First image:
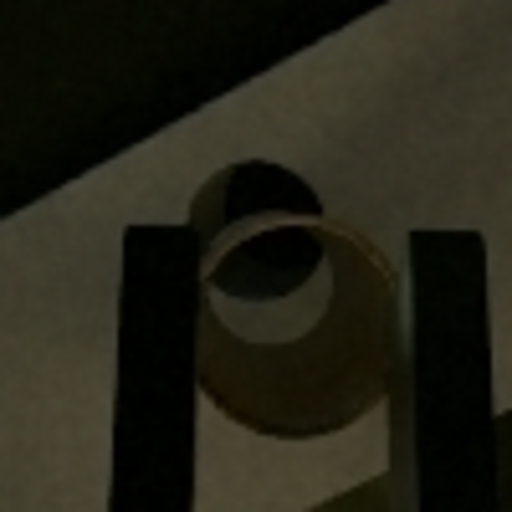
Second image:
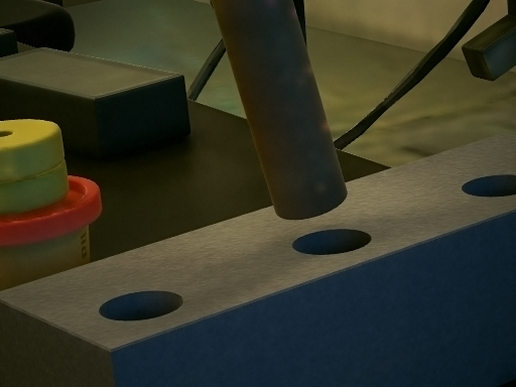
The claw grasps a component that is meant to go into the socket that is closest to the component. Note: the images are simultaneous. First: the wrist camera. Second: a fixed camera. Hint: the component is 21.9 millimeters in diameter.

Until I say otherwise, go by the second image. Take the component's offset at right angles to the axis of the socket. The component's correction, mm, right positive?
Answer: 4.8 mm

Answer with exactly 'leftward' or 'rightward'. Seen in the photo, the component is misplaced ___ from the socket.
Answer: leftward

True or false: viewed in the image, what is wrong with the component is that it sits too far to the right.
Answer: False

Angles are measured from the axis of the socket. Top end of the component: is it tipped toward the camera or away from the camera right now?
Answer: toward

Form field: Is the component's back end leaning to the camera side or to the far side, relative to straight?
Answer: The back end leans 8° to the camera side.

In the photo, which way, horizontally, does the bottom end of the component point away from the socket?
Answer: Right

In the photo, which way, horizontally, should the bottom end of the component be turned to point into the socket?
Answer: Left

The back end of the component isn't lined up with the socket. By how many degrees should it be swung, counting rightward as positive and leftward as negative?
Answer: +10°

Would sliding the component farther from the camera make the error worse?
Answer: Yes

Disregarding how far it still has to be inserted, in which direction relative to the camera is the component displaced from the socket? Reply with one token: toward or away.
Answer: away

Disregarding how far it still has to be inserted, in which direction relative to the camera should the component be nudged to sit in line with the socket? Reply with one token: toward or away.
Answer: toward
